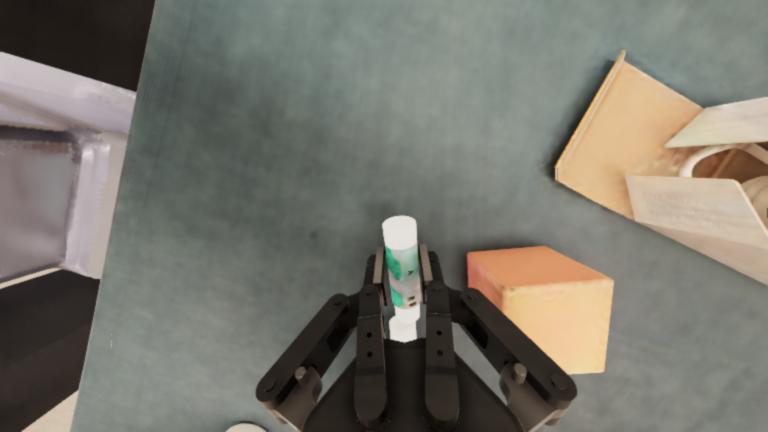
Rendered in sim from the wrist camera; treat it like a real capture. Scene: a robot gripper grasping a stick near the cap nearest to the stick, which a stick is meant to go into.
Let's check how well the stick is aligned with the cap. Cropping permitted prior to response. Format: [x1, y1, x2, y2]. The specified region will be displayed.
[330, 230, 510, 410]
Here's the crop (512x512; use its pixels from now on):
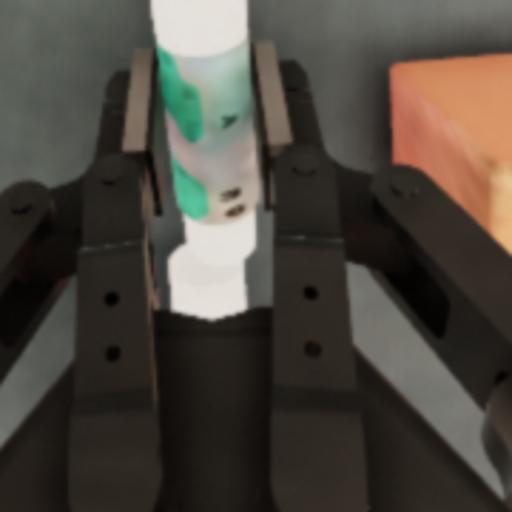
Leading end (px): (221, 238)
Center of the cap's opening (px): (205, 261)
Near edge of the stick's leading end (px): (224, 266)
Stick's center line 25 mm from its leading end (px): (214, 171)
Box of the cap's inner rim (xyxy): [173, 241, 238, 283]
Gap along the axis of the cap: 15 mm
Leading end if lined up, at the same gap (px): (202, 217)
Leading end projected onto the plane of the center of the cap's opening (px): (224, 285)
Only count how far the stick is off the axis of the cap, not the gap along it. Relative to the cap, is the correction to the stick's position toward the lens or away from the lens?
Away from the lens
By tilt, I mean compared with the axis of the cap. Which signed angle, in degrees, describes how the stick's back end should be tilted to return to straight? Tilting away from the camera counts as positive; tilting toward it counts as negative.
+12°
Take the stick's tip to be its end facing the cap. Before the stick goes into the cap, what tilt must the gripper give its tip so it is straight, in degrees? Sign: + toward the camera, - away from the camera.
+12°
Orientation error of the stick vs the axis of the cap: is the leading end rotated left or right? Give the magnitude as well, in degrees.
Right, 1°
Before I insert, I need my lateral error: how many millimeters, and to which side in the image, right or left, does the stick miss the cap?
5 mm, right
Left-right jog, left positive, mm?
5 mm
